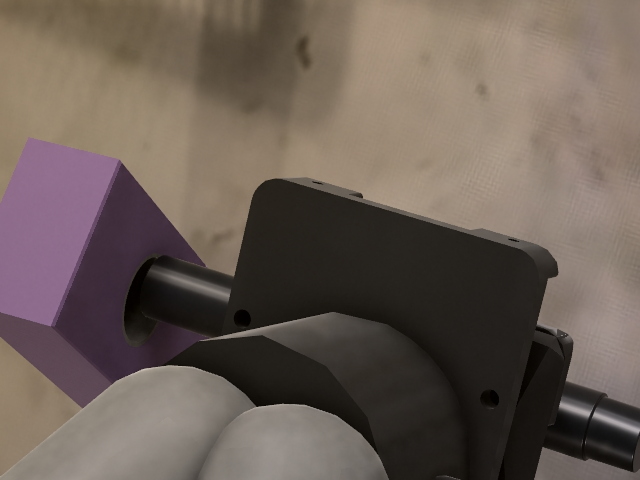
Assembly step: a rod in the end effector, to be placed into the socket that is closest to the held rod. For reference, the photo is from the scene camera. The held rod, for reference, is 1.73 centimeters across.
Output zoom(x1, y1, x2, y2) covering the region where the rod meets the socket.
zoom(110, 230, 310, 430)
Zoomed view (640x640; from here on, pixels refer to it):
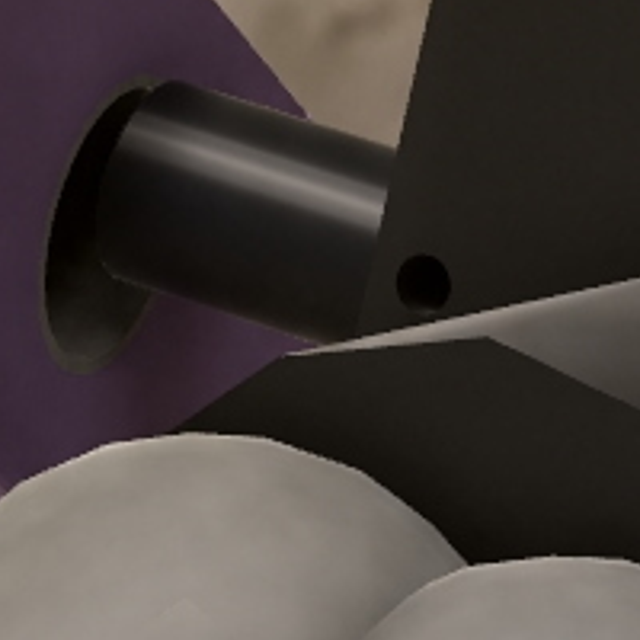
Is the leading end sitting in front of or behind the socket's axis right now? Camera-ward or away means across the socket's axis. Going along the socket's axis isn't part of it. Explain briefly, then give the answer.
Leading end at (149, 179), socket at (114, 224)
Gap along the axis ≈ 0.8 mm
Pushed straight in, it lands at (140, 177)
Its miss has a component of 12.1 px away from the viewer
Scale that way ≈ 5.1 px/mm
Offset = 12.1 / 5.1 = 2.4 mm
Final answer: Behind
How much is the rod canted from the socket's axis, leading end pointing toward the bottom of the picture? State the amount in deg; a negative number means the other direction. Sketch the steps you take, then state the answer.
Leading end at (149, 179)
10 mm back along its center line: (253, 213)
If it were straight, that would be at (255, 207)
The difference has a component of 5.6 px toward the bottom of the picture
At about 12.13 px/mm, that's 5.6 / 12.13 = 0.5 mm
Its rear end leans asin(0.5 / 10) = 3° that way, so its leading end points toward the top of the picture
Final answer: -3
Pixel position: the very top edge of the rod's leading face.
(180, 79)
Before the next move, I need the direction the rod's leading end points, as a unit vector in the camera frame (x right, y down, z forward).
[-0.89, -0.27, 0.37]
